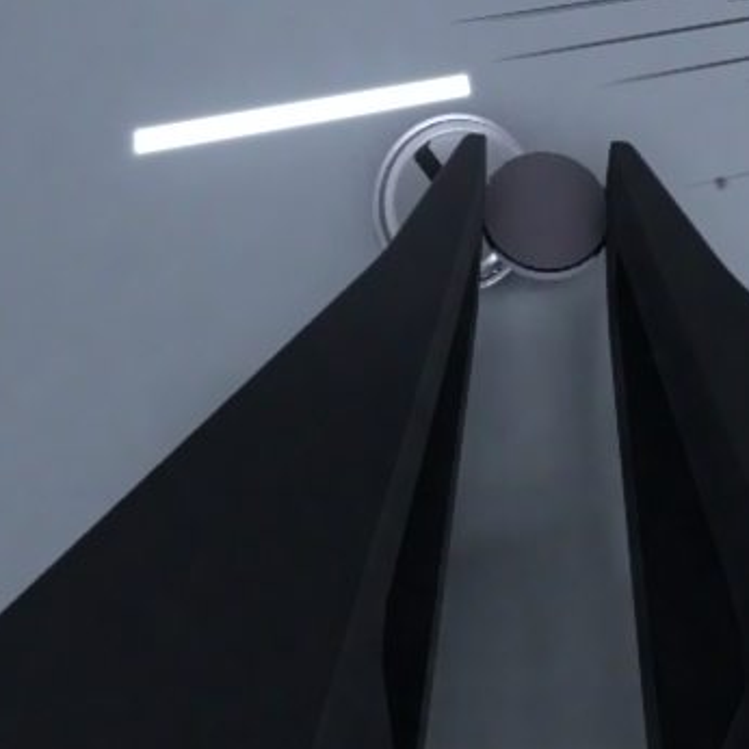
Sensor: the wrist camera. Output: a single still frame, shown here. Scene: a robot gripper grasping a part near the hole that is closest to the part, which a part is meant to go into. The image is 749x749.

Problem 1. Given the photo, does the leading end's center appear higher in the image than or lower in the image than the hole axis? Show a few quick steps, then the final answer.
Leading end at (544, 217), hole at (461, 198)
Gap along the axis ≈ 11.8 mm
Pushed straight in, it lands at (528, 217)
Its miss has a component of 19.2 px toward the bottom of the picture
Scale that way ≈ 6.36 px/mm
Offset = 19.2 / 6.36 = 3.0 mm
So: Lower
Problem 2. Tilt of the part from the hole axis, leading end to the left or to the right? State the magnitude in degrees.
Right, 8 deg
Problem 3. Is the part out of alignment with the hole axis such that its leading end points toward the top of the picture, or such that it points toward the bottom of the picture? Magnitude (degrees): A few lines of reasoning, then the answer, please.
Leading end at (544, 217)
10 mm back along its center line: (547, 179)
If it were straight, that would be at (560, 217)
The difference has a component of 37.9 px toward the top of the picture
At about 7.47 px/mm, that's 37.9 / 7.47 = 5.1 mm
Its rear end leans asin(5.1 / 10) = 31° that way, so its leading end points toward the bottom of the picture
So: Down, 31 deg
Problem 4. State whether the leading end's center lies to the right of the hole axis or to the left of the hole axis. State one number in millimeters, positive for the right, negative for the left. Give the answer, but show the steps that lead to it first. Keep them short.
Leading end at (544, 217), hole at (461, 198)
Gap along the axis ≈ 11.8 mm
Pushed straight in, it lands at (528, 217)
Its miss has a component of 68.0 px to the right
Scale that way ≈ 5.8 px/mm
Offset = 68.0 / 5.8 = 11.7 mm
So: 11.7
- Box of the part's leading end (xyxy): [480, 161, 609, 282]
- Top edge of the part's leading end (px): (541, 161)
